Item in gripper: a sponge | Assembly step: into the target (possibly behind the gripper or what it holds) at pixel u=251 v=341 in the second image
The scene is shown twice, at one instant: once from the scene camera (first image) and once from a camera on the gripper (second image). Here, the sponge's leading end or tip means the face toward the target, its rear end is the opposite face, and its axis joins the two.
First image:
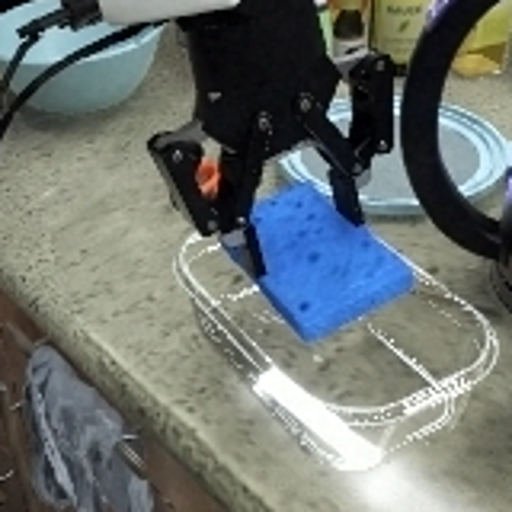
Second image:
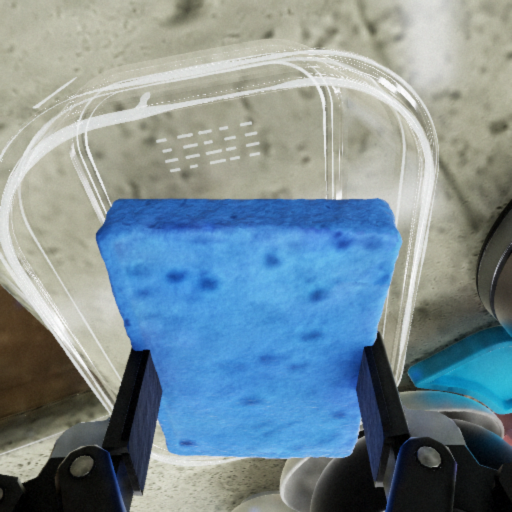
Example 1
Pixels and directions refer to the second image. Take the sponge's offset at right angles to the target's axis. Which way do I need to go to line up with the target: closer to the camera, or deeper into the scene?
Deeper into the scene.
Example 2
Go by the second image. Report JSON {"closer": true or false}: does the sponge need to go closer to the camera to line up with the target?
{"closer": false}
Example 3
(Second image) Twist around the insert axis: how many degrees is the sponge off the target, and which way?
5°, clockwise
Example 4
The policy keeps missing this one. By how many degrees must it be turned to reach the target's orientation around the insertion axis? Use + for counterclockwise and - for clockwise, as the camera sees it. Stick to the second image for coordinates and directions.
5°
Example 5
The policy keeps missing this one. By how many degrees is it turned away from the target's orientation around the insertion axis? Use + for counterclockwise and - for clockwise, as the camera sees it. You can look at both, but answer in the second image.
-5°
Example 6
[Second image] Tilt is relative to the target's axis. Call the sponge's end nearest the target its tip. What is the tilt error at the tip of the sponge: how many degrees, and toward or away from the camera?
2° away from the camera
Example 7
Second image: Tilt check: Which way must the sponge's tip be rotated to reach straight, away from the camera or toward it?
The tip must be rotated 2° toward the camera.
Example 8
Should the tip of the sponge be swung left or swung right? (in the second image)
It should be swung left.
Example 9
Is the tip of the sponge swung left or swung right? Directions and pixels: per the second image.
It's swung right.
